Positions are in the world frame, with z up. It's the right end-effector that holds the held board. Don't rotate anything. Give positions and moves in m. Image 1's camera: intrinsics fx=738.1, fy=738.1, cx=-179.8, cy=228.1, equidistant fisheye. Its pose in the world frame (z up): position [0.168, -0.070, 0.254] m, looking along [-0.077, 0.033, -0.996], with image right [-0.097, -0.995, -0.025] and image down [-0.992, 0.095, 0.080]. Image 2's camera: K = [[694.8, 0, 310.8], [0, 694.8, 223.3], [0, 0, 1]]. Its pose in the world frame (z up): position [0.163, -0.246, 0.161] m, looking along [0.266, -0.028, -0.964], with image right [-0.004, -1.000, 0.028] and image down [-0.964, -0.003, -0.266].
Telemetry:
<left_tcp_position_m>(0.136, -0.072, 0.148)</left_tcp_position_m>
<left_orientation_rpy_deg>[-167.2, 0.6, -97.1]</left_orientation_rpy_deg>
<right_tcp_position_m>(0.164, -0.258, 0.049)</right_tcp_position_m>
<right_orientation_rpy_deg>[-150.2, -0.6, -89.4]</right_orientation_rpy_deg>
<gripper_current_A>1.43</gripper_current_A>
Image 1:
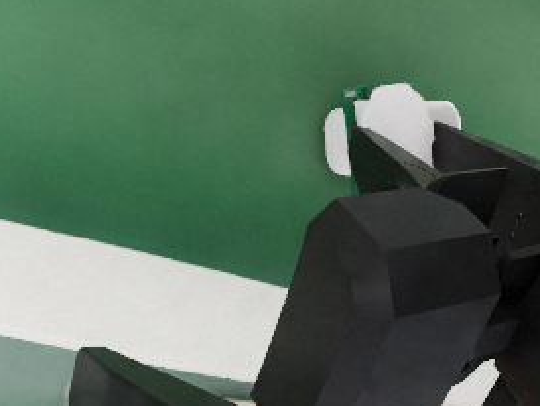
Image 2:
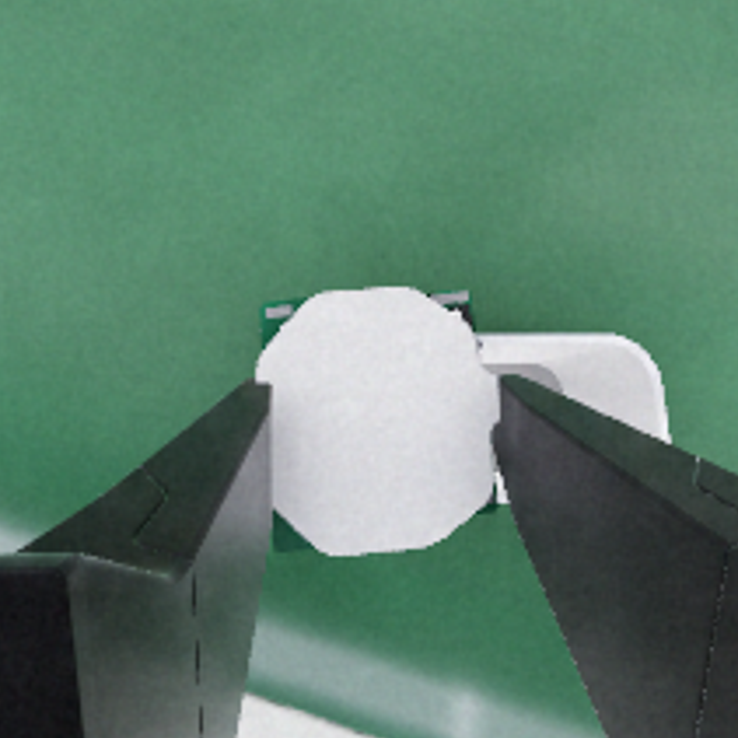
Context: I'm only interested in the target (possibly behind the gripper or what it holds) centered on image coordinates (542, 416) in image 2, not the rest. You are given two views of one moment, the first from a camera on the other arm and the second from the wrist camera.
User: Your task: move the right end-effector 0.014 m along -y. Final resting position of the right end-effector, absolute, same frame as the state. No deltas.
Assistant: (0.164, -0.272, 0.049)
